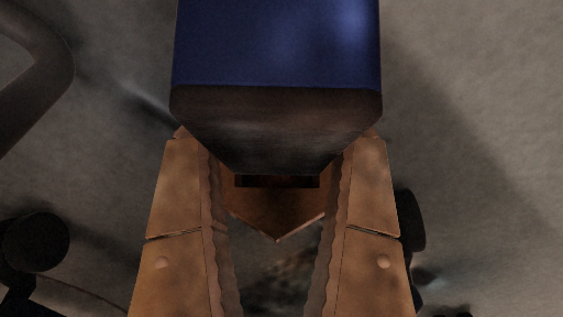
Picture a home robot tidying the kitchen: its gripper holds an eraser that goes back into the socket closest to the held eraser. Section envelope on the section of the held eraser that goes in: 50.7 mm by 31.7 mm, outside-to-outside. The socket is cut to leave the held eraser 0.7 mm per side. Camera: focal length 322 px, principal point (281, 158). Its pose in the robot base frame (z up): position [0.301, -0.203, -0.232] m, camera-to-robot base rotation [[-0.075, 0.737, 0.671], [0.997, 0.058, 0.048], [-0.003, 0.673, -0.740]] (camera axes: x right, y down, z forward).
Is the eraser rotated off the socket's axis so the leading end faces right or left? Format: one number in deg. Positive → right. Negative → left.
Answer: 0

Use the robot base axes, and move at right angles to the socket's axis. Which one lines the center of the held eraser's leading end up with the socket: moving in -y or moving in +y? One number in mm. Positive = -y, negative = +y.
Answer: -0.6

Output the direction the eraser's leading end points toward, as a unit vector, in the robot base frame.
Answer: [0.79, 0.04, -0.61]

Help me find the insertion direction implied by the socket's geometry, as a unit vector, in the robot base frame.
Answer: [0.86, 0.05, -0.51]

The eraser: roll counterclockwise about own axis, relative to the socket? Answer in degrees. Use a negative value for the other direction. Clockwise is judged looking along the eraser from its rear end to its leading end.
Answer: 0

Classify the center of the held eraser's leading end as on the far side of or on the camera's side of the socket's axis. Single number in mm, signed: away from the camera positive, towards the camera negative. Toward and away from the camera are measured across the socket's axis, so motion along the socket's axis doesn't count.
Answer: 5.3

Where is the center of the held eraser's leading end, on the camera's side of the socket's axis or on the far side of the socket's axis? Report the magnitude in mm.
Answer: Far side, 5.3 mm

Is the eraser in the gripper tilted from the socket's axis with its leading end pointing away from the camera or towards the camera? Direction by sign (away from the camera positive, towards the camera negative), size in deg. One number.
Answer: 7

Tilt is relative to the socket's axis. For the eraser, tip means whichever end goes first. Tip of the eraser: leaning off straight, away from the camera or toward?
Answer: Away

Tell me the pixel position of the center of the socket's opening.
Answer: (277, 161)

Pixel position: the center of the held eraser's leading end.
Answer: (276, 149)

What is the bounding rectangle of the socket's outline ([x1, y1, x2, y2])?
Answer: [234, 136, 319, 188]

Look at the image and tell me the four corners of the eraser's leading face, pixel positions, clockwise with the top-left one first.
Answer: (237, 123), (316, 124), (316, 176), (235, 174)

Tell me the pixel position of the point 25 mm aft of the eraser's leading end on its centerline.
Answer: (276, 140)

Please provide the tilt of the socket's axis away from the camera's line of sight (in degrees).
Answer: 16°

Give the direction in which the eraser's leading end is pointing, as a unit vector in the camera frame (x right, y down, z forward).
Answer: [-0.02, 0.17, 0.99]

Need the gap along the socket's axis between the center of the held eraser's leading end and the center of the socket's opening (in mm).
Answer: 8.2 mm

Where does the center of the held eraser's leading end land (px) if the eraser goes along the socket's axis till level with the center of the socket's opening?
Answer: (276, 153)

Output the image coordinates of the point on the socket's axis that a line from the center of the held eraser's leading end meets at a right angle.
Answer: (277, 157)
